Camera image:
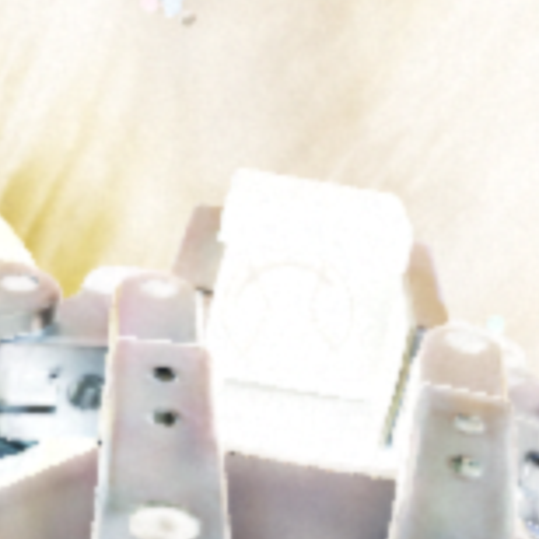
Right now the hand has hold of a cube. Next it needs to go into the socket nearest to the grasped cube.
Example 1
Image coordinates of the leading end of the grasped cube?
(288, 359)
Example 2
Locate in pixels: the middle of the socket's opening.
(300, 363)
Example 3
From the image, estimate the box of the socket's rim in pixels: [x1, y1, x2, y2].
[198, 321, 389, 411]
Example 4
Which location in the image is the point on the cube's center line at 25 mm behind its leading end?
(313, 223)
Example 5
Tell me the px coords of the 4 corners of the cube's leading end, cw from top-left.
(210, 318), (368, 345), (377, 405), (194, 374)
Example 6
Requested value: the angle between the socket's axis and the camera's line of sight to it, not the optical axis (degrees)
66 deg
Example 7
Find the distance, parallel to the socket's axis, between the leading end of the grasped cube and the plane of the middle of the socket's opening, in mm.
5.6 mm
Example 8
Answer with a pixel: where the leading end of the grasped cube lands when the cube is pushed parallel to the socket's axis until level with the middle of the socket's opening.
(285, 387)
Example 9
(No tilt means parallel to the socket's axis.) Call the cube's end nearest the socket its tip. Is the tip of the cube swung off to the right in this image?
No.
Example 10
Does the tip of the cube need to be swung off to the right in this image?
Yes.
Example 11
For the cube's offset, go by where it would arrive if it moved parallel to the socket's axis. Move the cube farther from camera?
Yes
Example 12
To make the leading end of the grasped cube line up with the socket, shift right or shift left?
Right
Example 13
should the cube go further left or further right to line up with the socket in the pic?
further right
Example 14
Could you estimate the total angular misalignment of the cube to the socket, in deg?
6 deg
